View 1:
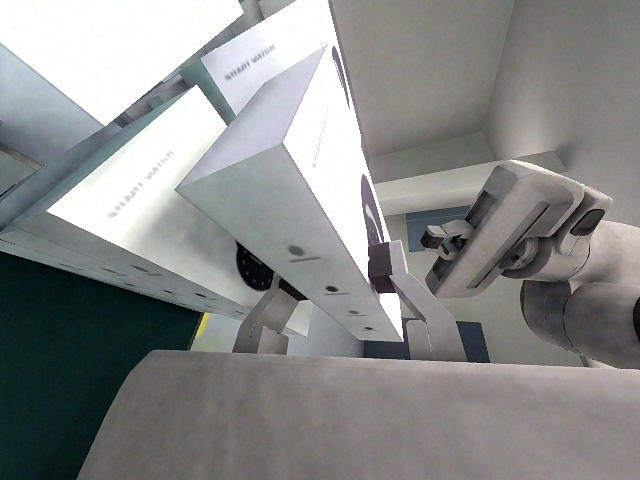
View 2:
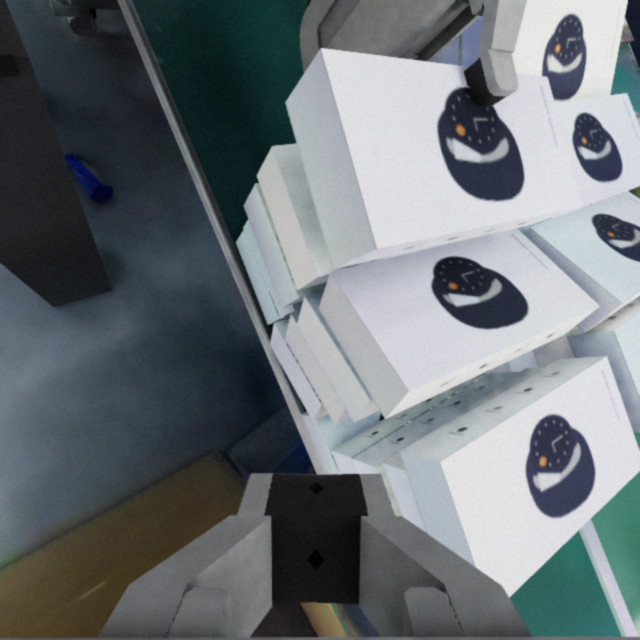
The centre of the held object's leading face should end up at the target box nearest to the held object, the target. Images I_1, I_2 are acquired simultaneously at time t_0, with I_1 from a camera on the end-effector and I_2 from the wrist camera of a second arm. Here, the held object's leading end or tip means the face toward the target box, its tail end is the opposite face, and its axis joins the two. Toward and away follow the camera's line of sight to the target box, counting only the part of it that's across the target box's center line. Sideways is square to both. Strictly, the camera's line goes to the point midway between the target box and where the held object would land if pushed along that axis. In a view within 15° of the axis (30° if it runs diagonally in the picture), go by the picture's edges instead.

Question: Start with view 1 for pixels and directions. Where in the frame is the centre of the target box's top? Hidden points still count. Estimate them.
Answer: (267, 246)
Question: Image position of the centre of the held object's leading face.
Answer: (323, 243)
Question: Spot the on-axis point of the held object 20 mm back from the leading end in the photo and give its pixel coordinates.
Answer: (353, 238)
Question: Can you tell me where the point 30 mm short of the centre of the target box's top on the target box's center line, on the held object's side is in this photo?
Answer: (308, 243)
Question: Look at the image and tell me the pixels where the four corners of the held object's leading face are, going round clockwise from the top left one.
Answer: (264, 82), (360, 256), (358, 339), (173, 190)
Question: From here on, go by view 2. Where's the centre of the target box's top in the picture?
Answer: (402, 190)
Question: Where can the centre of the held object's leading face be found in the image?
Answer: (429, 175)
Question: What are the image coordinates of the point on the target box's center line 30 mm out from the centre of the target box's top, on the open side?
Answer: (433, 167)
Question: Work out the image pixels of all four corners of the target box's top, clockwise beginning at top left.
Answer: (271, 144), (465, 125), (500, 225), (317, 277)
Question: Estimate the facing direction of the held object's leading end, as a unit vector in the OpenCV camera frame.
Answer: [-0.48, 0.12, 0.87]
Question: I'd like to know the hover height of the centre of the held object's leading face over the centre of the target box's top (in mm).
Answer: 34.6
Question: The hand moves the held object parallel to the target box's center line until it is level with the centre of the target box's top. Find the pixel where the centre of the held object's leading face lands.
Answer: (393, 202)
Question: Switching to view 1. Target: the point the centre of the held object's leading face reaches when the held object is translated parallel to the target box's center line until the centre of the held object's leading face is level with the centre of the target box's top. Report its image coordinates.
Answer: (278, 247)
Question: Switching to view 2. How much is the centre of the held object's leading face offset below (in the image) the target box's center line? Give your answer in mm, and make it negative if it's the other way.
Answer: 2.4
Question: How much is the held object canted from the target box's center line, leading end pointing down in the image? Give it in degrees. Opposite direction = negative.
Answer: -4
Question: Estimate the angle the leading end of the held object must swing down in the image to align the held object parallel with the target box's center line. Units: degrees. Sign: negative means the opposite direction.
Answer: 4
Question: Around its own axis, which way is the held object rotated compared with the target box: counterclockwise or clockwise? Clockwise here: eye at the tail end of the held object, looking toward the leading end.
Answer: Clockwise
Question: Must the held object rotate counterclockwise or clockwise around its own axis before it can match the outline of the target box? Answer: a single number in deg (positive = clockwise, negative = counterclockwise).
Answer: -2
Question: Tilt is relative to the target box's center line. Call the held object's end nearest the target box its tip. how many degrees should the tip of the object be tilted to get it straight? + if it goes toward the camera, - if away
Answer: -2°
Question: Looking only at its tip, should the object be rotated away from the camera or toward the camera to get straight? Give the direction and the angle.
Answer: Away from the camera, 2°
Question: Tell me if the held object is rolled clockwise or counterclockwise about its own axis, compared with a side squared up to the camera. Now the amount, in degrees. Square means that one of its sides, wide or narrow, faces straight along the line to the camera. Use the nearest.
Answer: 18° clockwise
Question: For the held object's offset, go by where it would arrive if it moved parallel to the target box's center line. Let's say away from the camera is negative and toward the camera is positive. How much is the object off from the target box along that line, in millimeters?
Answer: +11.8 mm
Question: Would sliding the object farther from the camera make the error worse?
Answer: No
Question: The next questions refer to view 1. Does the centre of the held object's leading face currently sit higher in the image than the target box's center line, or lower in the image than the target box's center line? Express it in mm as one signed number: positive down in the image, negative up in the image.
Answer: 0.9
